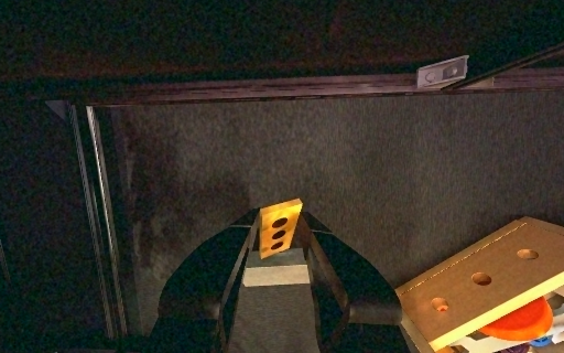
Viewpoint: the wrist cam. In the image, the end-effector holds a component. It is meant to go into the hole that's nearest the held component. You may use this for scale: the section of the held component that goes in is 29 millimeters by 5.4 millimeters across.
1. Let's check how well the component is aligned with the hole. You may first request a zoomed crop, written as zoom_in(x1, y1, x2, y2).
zoom_in(230, 190, 350, 310)
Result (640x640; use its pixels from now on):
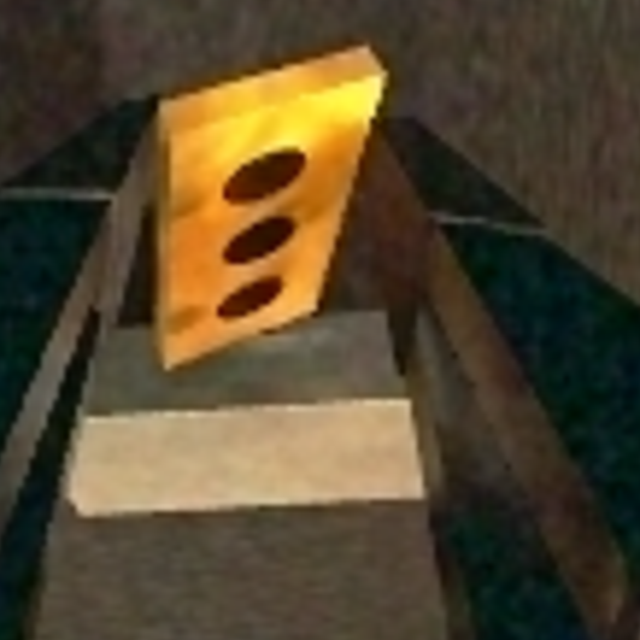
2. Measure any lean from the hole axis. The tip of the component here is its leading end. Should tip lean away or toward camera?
toward
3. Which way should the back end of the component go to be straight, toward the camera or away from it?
Away from the camera, by 5.8°.
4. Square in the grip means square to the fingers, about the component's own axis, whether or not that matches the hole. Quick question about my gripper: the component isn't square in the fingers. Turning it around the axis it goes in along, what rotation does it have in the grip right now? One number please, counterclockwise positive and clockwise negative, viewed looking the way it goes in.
25.7°
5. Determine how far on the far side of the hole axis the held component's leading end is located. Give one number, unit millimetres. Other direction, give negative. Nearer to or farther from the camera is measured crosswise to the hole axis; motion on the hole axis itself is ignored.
-5.0
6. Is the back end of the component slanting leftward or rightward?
It slants rightward.
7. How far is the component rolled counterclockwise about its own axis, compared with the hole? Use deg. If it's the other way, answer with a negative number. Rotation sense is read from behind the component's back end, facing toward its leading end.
+22.8
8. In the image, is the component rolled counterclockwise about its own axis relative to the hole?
yes
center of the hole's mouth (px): (255, 358)
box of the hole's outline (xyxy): [170, 329, 340, 387]
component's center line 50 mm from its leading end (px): (261, 174)
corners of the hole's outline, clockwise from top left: (173, 340), (337, 329), (340, 377), (170, 387)
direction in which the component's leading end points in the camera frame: [-0.10, 0.71, 0.70]
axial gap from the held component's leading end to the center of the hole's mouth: 23.6 mm
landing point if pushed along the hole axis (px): (250, 385)
